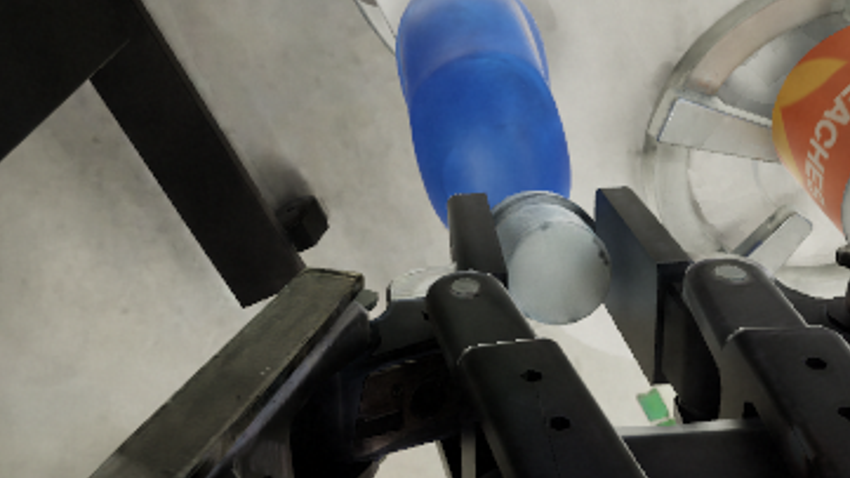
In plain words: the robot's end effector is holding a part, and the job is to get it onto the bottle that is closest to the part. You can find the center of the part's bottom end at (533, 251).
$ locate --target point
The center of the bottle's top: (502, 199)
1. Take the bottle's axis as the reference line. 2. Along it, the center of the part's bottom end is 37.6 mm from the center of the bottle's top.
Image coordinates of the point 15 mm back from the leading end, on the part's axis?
(548, 264)
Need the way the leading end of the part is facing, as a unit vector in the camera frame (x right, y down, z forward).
[0.01, -0.10, 0.99]
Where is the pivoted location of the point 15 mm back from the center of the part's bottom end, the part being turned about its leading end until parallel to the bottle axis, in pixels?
(544, 290)
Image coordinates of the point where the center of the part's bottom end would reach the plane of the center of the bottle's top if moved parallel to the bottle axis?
(513, 176)
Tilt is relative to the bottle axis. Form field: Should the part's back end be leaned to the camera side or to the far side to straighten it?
The back end should be leaned 18.8° to the far side.
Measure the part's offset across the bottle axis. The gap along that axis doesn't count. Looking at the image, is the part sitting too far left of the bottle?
No
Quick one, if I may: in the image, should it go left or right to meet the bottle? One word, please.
left
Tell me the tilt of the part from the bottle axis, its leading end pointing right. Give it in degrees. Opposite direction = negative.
-7.5
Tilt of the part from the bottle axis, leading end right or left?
Left
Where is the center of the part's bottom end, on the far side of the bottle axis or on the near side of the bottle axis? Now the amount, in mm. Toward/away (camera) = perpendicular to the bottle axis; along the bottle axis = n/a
5.7 mm to the near side
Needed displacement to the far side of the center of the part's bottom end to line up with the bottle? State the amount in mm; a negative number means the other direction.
5.7
